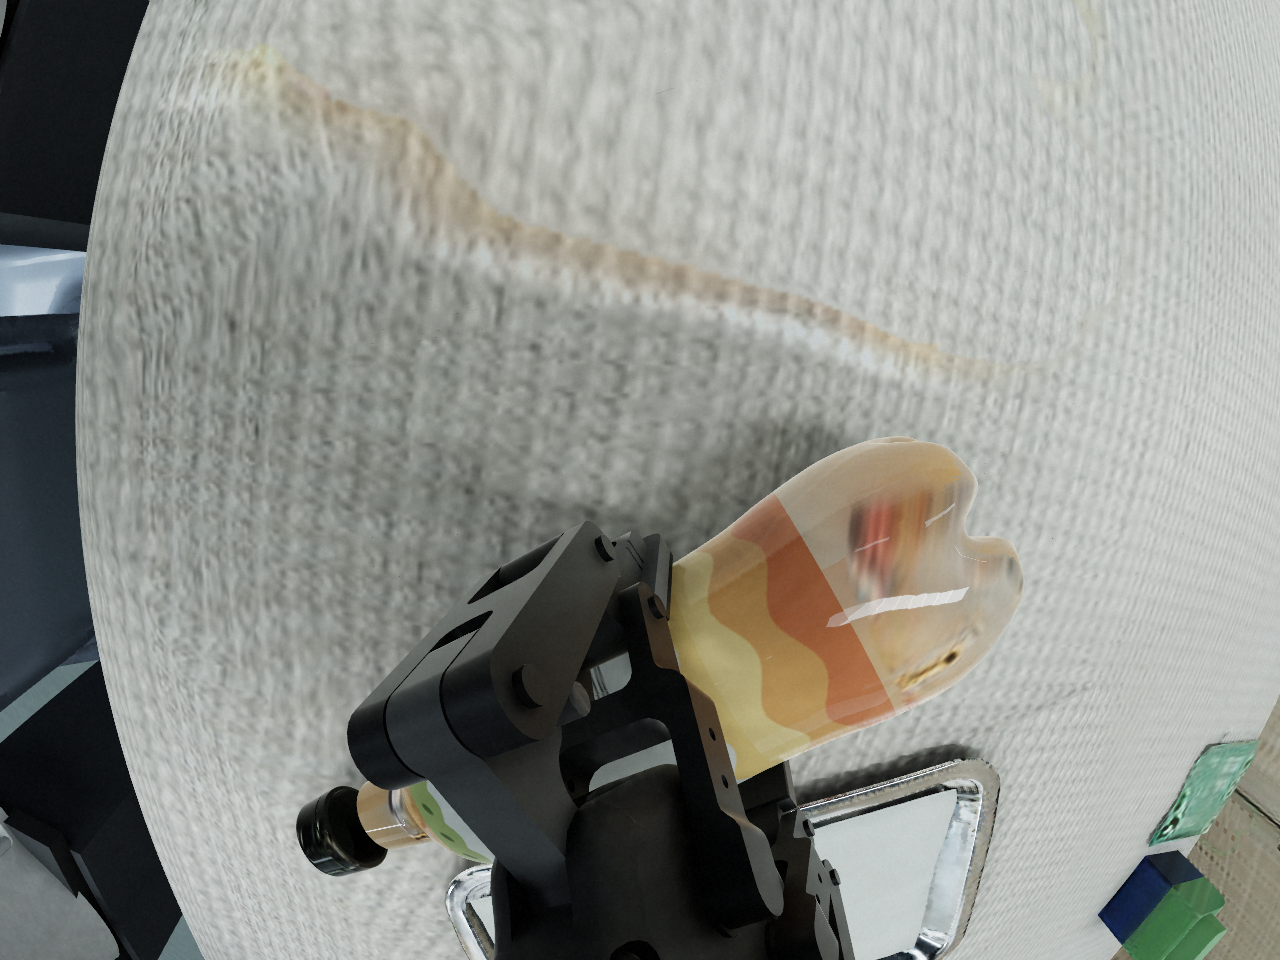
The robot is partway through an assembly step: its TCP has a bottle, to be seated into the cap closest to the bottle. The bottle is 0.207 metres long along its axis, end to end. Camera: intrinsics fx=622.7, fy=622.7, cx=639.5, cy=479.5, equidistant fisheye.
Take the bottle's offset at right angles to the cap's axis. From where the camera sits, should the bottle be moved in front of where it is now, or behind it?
in front
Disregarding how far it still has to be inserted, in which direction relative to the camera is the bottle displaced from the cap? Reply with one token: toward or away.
away
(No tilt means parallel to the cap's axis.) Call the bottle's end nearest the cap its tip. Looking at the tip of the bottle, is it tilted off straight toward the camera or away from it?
Away
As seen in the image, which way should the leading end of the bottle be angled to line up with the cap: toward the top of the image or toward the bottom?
bottom
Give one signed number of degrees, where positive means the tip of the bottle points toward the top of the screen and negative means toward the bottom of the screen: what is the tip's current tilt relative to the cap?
2
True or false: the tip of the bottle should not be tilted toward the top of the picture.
True
